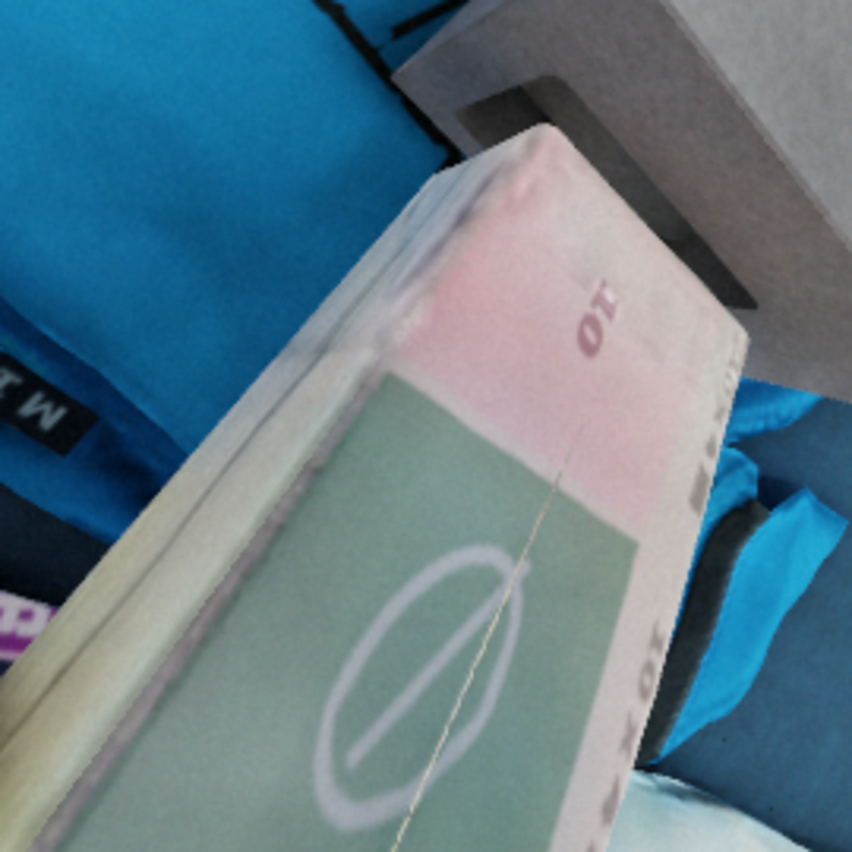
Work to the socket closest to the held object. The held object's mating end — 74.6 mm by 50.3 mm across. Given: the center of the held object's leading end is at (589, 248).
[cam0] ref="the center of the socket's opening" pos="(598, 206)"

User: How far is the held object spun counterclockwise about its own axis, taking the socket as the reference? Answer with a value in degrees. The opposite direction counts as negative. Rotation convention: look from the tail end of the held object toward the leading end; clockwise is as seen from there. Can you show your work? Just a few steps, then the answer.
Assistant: Across its leading end, its midline runs from (490, 146) to (676, 338)
Matched to the socket, that would run from (492, 144) to (673, 338)
So it's rolled about 2° counterclockwise
Answer: 2

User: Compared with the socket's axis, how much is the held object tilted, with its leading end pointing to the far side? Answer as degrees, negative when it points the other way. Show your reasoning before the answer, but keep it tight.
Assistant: If it were straight, the held object would be seen about 69° from end-on
It's seen about 58° from end-on
Its tail end leans 69 - 58 = 11° to the near side, so its leading end points to the far side
Answer: 11

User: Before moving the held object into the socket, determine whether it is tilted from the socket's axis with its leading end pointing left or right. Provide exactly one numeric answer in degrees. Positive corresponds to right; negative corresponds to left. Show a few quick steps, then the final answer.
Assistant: Leading end at (589, 248)
50 mm back along its center line: (487, 444)
If it were straight, that would be at (463, 437)
The difference has a component of 22.6 px right
At about 5.04 px/mm, that's 22.6 / 5.04 = 4.5 mm
Its tail end leans asin(4.5 / 50) = 5° that way, so its leading end points left
Answer: -5

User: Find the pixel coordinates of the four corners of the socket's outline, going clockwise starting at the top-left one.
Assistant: (449, 112), (555, 68), (766, 312), (626, 294)

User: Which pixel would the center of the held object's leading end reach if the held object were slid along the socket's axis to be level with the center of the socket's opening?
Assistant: (607, 223)

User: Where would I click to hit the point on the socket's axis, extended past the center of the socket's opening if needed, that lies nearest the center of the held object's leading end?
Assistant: (580, 232)
